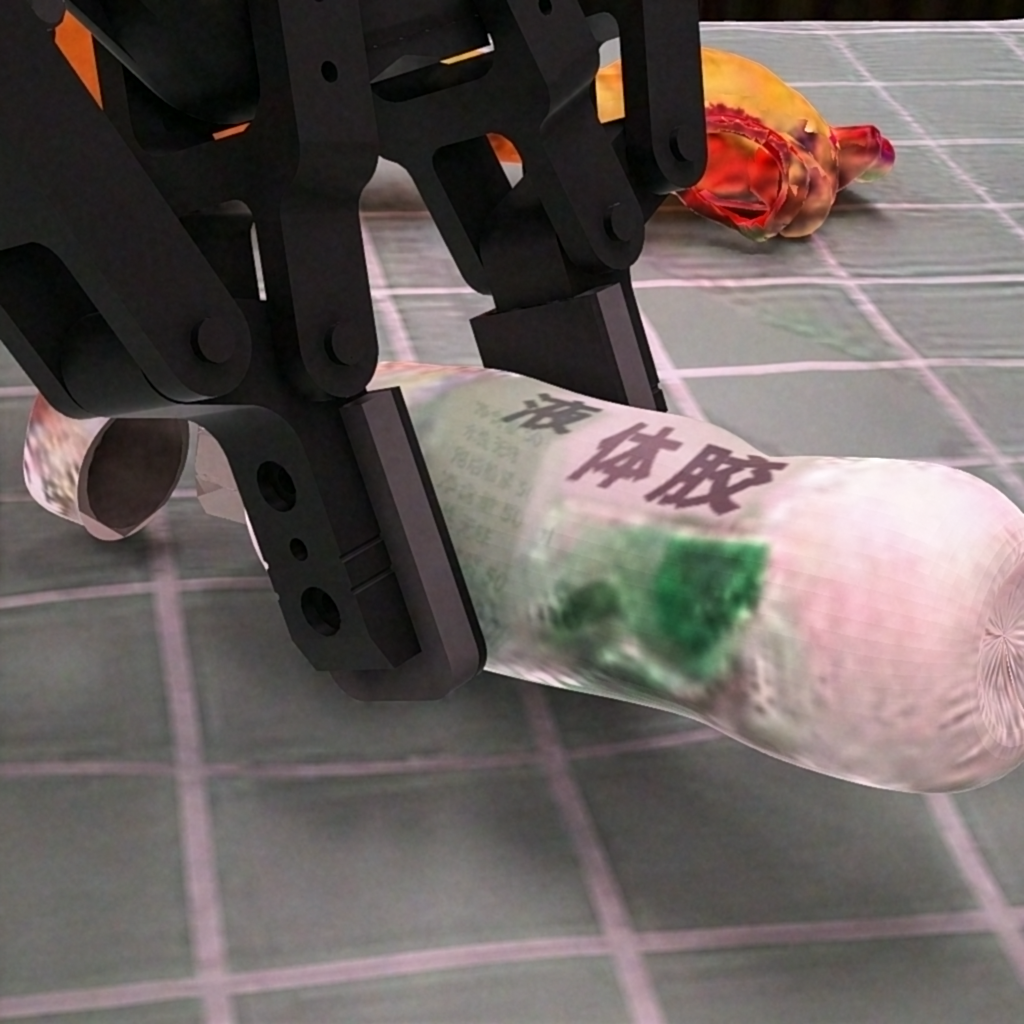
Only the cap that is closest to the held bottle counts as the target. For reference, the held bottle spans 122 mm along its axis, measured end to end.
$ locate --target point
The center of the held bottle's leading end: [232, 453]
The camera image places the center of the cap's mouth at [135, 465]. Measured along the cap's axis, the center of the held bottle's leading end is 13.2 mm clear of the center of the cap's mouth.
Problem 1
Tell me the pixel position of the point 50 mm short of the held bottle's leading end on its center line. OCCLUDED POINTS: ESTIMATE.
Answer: [513, 519]
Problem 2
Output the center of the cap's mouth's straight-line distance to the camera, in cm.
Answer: 31.1 cm
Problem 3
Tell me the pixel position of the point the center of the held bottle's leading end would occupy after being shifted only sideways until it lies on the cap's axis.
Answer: [203, 495]
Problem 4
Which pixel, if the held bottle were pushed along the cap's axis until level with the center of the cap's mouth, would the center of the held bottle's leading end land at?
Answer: [164, 425]
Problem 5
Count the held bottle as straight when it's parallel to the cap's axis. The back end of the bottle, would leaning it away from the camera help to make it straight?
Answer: Yes
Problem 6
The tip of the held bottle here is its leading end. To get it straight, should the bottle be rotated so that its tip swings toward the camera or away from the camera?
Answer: Toward the camera
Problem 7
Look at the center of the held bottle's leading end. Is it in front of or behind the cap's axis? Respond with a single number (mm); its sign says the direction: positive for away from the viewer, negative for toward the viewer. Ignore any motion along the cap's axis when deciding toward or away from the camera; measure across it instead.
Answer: 2
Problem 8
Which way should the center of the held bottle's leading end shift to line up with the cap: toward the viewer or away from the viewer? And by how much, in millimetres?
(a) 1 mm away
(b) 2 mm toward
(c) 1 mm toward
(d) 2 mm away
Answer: b
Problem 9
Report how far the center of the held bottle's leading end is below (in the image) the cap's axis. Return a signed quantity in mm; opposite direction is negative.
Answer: -7
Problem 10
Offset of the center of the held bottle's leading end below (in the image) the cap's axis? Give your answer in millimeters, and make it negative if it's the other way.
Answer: -7
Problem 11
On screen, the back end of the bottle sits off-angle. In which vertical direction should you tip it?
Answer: Down
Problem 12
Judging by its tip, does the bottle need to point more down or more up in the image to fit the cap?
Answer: up
